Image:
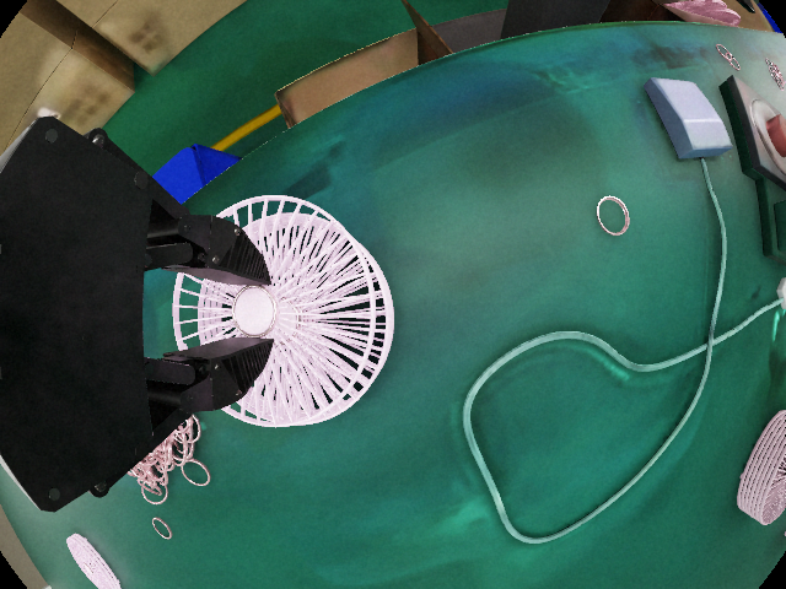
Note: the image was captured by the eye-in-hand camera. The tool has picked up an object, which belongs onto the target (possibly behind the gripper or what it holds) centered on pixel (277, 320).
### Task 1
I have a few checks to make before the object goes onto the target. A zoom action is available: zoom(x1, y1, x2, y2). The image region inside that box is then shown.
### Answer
zoom(80, 150, 380, 450)
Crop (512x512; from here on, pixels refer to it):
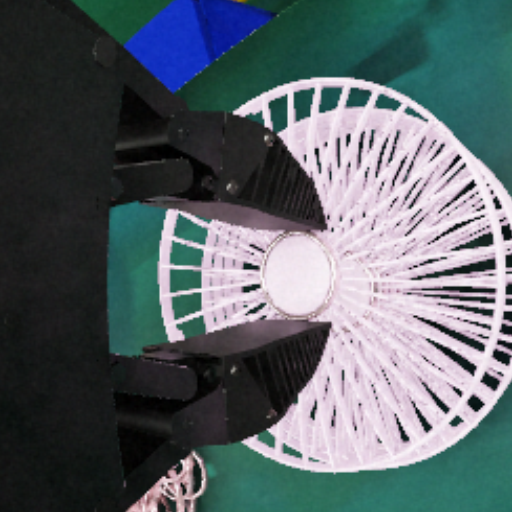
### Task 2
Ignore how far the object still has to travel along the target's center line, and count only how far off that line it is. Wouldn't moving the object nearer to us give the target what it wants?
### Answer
Yes
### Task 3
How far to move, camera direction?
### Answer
5 mm toward the camera.
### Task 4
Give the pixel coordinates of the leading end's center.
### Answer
(312,275)
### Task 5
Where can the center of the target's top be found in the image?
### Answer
(337,291)
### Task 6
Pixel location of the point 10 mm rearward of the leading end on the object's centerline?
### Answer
(298,275)
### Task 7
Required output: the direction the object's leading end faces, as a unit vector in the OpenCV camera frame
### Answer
[0.10, 0.04, 0.99]
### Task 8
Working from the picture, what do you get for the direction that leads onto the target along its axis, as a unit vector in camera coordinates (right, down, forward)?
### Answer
[0.10, 0.03, 0.99]
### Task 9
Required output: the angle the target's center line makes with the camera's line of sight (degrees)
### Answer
27
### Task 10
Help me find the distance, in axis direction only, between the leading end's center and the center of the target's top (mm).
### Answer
9
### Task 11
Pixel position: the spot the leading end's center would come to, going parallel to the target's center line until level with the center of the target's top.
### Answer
(324,274)
